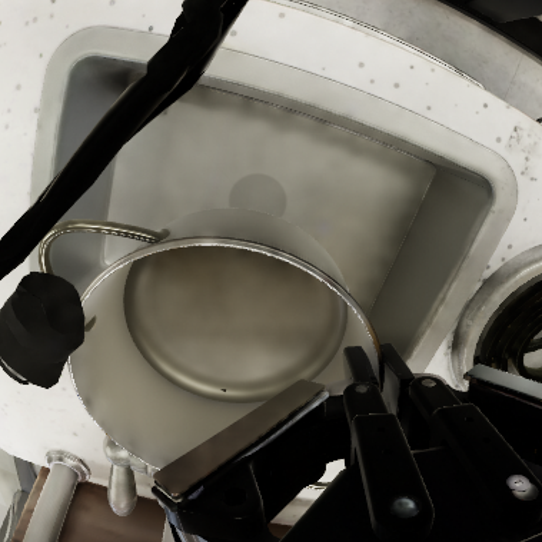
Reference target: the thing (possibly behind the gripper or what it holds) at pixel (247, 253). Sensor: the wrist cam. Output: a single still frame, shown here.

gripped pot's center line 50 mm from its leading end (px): [222, 376]
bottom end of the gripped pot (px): [234, 312]

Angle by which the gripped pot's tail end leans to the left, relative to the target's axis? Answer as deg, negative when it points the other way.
-1

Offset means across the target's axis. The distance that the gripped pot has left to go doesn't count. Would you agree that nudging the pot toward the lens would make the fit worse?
No
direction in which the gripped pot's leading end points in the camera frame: [-0.06, -0.54, 0.84]
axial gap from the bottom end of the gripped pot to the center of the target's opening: 13.6 mm
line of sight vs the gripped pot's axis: 32°

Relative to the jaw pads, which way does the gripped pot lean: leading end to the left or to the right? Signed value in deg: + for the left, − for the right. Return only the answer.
-1
